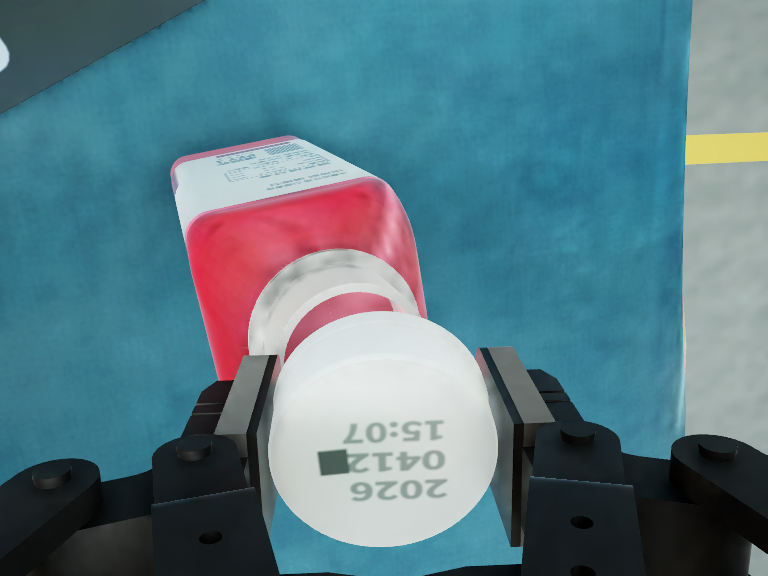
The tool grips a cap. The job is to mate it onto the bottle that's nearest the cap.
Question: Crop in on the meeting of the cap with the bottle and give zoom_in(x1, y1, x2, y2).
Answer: zoom_in(160, 200, 510, 550)
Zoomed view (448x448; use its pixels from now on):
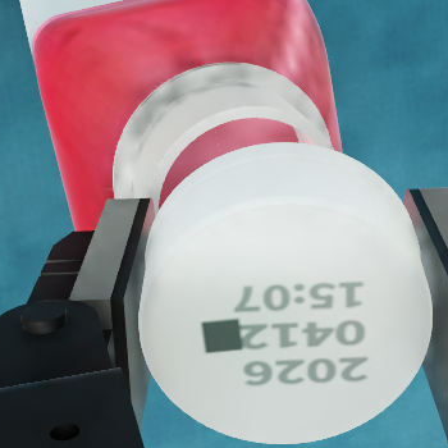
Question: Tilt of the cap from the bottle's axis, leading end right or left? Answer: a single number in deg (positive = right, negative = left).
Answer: 14
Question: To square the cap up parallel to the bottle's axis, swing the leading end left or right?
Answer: left
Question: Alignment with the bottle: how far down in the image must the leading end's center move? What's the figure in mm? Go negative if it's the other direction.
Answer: -2.3
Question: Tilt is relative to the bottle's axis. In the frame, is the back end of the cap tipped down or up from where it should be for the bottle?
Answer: down
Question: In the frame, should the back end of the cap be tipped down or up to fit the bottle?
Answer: up
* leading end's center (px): (282, 264)
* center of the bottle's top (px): (248, 205)
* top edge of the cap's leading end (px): (282, 141)
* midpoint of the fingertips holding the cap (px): (282, 265)
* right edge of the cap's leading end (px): (417, 265)
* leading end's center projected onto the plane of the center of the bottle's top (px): (250, 218)
